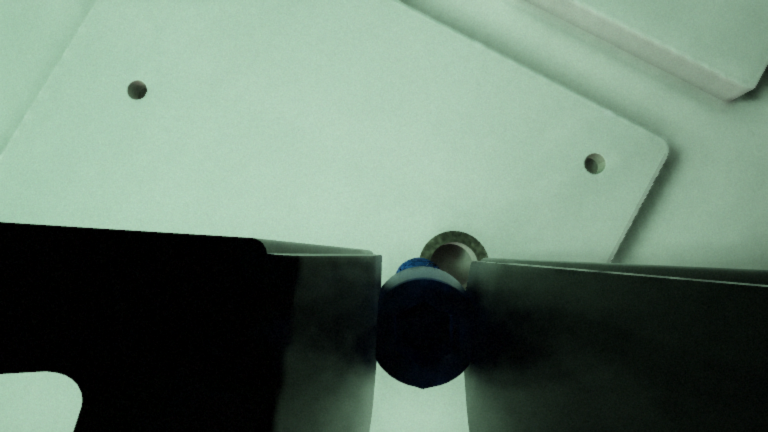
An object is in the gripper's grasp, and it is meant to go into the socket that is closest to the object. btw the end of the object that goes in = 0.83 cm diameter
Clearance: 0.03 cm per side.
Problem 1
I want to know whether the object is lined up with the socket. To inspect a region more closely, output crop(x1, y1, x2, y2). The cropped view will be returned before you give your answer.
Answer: crop(300, 160, 490, 350)
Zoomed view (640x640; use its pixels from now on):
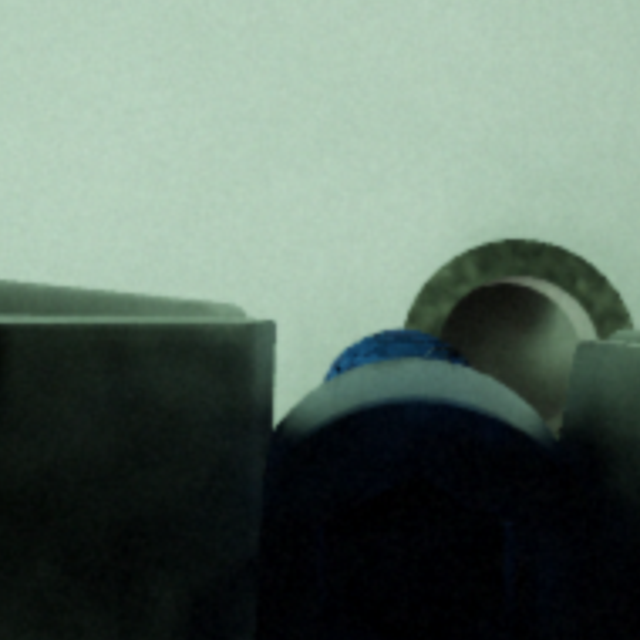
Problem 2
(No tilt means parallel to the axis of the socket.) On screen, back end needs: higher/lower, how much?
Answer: Higher, 10°
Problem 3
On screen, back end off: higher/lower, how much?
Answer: Lower, 10°
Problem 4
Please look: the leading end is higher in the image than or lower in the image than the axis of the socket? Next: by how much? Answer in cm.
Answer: 0.3 cm lower
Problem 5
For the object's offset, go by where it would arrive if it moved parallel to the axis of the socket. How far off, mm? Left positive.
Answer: 6 mm
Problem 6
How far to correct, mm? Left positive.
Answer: -6 mm
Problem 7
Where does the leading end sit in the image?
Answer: (400, 409)
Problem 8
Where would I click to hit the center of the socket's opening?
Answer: (518, 357)
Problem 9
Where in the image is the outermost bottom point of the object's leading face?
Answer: (400, 493)
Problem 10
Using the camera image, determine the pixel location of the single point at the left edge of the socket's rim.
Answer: (435, 357)
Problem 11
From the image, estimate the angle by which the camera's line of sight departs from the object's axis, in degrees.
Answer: 12
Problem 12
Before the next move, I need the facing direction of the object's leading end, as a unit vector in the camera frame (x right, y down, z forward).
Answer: [0.05, -0.08, 1.00]
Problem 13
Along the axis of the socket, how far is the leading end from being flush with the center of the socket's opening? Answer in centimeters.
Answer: Can't tell exactly when looking along the axis: about 0.3 to 1.4 cm. A side view would settle it.
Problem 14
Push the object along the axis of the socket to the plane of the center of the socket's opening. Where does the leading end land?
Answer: (398, 405)
